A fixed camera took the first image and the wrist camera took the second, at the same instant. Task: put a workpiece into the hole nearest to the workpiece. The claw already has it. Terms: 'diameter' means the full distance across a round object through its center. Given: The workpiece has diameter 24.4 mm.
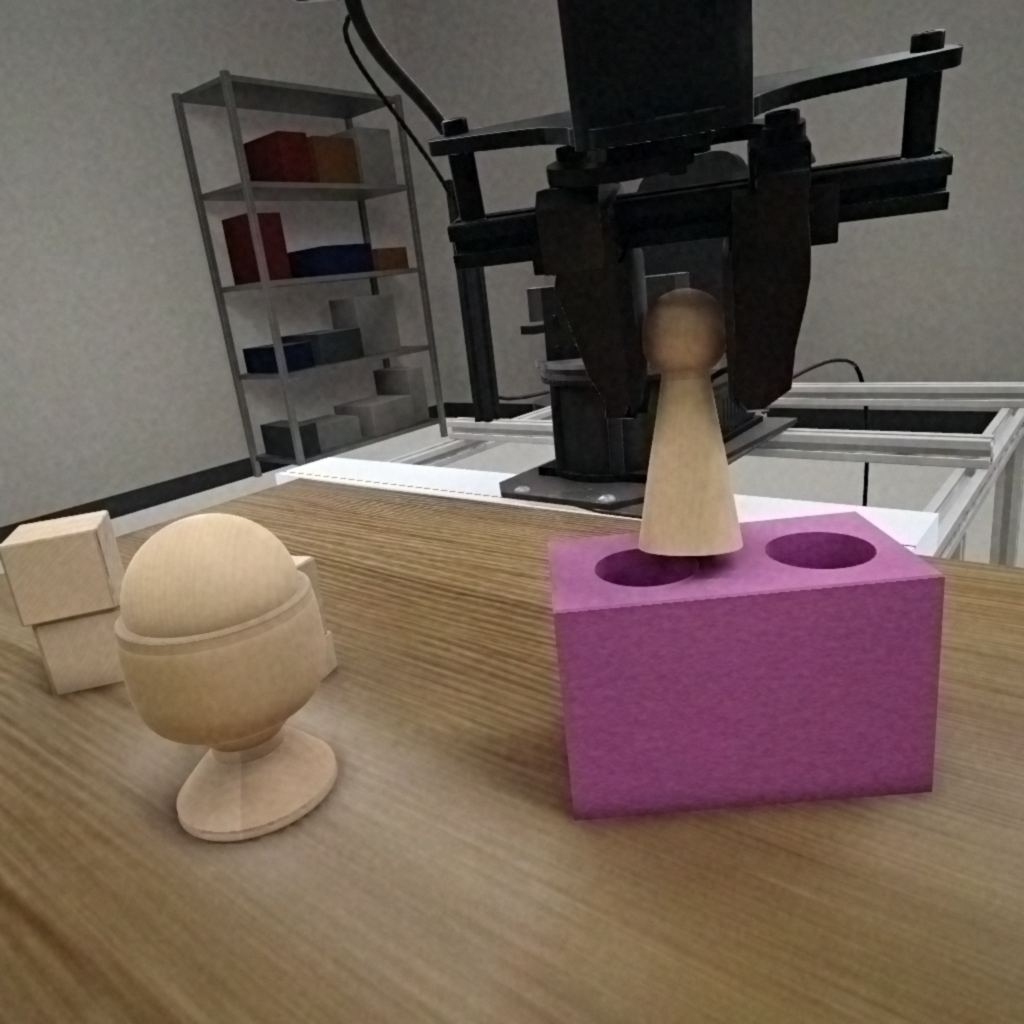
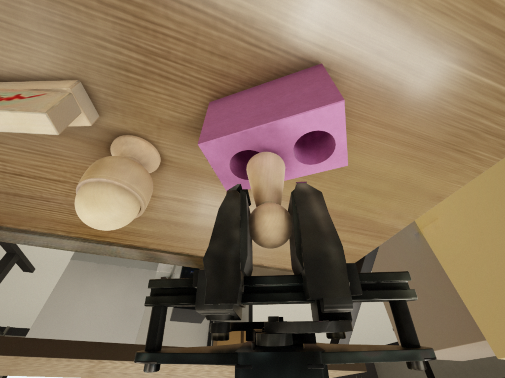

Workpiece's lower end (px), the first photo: (689, 547)
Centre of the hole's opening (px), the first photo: (646, 566)
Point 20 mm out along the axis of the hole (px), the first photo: (641, 487)
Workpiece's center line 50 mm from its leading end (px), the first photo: (684, 334)
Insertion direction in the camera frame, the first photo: [0.11, 0.95, 0.29]
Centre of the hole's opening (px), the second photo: (249, 165)
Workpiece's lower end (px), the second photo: (265, 169)
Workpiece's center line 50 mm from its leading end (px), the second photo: (270, 225)
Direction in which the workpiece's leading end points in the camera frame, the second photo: [0.01, -0.58, 0.82]
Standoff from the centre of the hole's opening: 5 mm
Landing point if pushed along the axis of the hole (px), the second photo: (265, 164)
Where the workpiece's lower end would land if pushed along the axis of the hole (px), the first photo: (690, 565)

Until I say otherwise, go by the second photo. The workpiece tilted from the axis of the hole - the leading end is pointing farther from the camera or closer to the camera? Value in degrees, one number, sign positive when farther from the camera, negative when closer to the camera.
11

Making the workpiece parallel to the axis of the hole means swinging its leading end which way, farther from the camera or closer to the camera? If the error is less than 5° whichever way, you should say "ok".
Closer

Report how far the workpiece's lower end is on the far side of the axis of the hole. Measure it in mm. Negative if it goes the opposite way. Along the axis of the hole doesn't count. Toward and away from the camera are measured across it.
-1

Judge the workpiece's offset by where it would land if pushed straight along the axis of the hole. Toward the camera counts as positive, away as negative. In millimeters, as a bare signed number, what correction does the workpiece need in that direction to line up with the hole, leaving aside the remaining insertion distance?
-1

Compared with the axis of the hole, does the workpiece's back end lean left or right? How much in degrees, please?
0°

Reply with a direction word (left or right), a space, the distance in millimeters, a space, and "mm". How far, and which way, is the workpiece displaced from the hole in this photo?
right 11 mm

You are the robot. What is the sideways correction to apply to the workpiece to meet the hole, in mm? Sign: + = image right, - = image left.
-11 mm

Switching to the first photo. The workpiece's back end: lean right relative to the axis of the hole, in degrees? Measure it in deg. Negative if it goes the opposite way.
1

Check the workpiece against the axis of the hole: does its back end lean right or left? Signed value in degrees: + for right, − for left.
1
